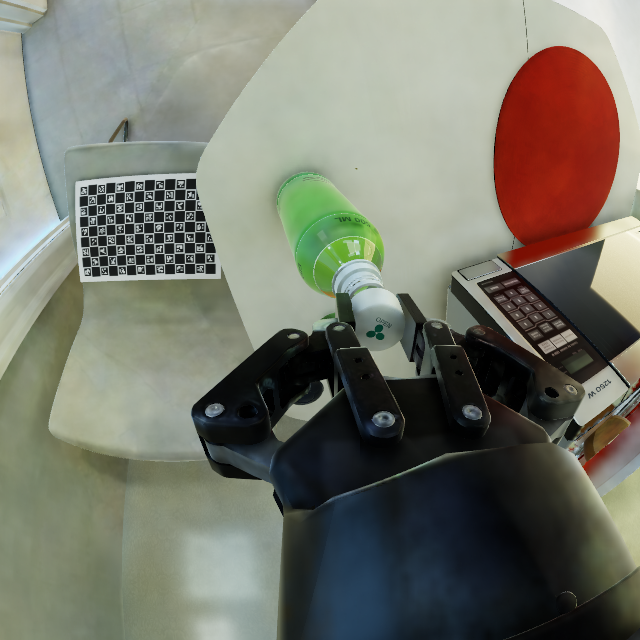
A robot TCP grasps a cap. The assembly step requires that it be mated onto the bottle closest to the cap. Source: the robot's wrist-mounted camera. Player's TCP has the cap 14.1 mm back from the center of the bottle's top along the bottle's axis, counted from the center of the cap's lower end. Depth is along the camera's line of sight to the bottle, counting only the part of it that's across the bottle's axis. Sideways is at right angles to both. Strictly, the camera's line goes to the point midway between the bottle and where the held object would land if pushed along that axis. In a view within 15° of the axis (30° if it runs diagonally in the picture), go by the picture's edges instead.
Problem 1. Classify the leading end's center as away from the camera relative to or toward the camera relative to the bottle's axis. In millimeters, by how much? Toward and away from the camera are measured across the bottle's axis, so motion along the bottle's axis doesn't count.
Toward, 3.5 mm
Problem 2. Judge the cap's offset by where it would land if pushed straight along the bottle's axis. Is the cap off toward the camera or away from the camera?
toward the camera
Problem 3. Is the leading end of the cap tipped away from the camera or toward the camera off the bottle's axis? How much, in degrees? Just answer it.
Away, 11°
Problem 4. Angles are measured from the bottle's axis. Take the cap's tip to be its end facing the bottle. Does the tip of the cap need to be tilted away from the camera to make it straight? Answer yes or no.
no
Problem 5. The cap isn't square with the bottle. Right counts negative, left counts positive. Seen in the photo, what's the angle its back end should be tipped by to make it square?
-8°
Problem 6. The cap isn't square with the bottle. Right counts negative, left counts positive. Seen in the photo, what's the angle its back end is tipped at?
8°
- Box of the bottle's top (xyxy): [347, 282, 386, 317]
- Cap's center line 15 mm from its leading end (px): [377, 327]
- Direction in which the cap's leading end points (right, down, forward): [0.00, -0.55, 0.83]
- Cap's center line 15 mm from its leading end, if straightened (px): [383, 328]
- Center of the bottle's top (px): [367, 300]
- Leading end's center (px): [373, 311]
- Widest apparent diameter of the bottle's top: 42 px
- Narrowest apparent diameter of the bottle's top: 32 px
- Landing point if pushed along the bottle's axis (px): [364, 296]
